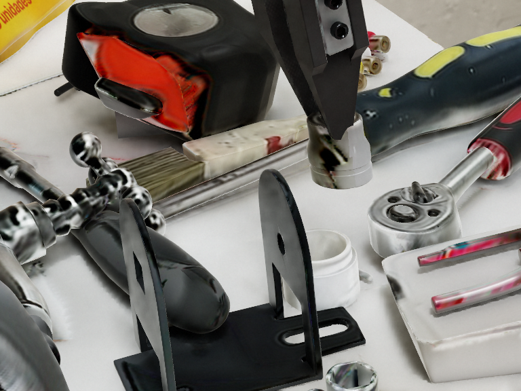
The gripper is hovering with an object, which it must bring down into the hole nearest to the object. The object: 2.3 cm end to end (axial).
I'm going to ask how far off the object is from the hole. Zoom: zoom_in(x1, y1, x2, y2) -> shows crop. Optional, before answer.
zoom_in(250, 120, 490, 360)
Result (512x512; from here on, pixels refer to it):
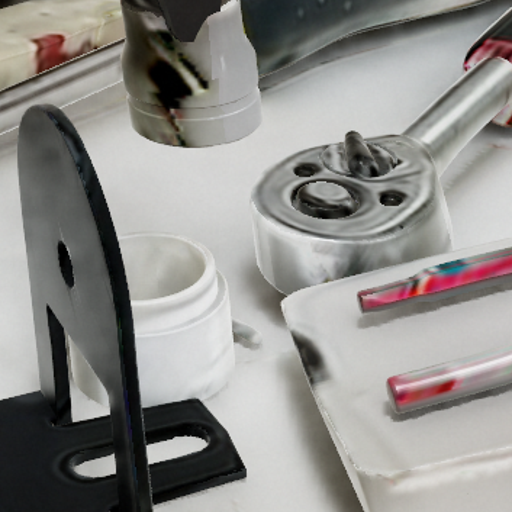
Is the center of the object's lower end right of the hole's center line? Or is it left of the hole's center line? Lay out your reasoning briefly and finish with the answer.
Lower end at (196,123), hole at (142,266)
Gap along the axis ≈ 29.1 mm
Pushed straight in, it lands at (205,284)
Its miss has a component of 62.0 px right
Scale that way ≈ 6.21 px/mm
Offset = 62.0 / 6.21 = 10.0 mm
Final answer: right
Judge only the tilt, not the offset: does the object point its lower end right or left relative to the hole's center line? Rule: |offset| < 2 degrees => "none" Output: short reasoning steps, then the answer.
Lower end at (196,123)
10 mm back along its center line: (192,65)
If it were straight, that would be at (193,65)
The difference has a component of 1.1 px left
At about 6.47 px/mm, that's 1.1 / 6.47 = 0.2 mm
Its upper end leans asin(0.2 / 10) = 1° that way, so its lower end points right
Final answer: none
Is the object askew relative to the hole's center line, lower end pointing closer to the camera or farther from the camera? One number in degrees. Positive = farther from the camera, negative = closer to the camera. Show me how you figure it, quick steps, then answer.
Lower end at (196,123)
10 mm back along its center line: (192,65)
If it were straight, that would be at (193,65)
The difference has a component of 0.1 px farther from the camera
At about 2.85 px/mm, that's 0.1 / 2.85 = 0.0 mm
Its upper end leans asin(0.0 / 10) = 0° that way
Final answer: 0
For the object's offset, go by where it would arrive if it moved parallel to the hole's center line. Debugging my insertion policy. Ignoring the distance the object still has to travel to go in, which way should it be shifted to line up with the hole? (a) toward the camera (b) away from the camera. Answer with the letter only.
b
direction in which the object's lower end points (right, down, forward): [0.09, 0.88, 0.46]
